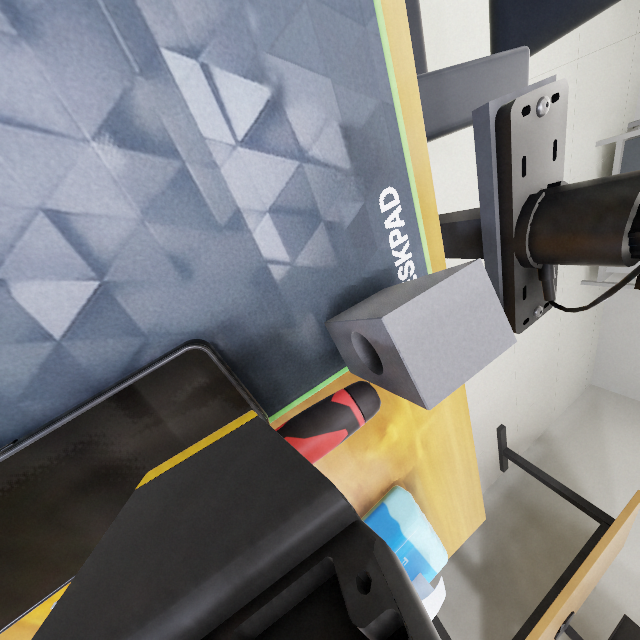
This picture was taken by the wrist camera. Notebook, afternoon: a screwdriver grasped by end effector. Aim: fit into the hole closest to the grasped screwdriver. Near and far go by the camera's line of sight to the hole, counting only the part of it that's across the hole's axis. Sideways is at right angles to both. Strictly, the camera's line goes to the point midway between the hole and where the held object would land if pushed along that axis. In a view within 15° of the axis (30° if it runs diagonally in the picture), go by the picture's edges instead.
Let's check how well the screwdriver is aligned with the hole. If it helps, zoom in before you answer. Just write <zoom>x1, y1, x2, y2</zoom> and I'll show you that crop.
<zoom>250, 260, 440, 450</zoom>
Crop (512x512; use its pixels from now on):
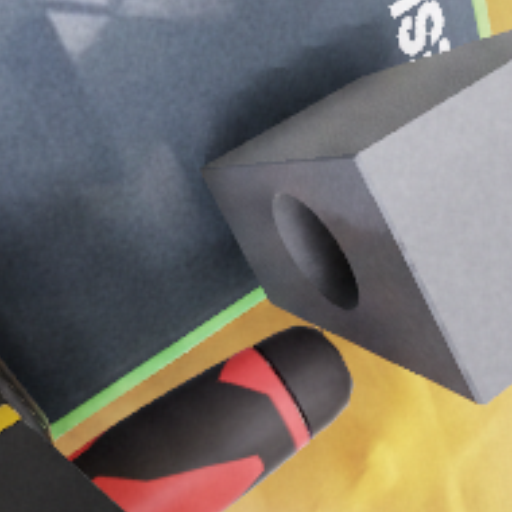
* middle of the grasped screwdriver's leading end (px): [336, 353]
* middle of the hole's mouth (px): [312, 251]
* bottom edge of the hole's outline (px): [354, 309]
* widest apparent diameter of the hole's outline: 138 px
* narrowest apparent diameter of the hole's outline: 46 px
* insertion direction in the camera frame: [0.85, -0.47, 0.25]
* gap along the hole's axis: 5.2 mm
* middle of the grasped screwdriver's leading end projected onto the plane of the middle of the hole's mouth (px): [360, 337]
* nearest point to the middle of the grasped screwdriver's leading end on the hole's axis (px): [289, 266]
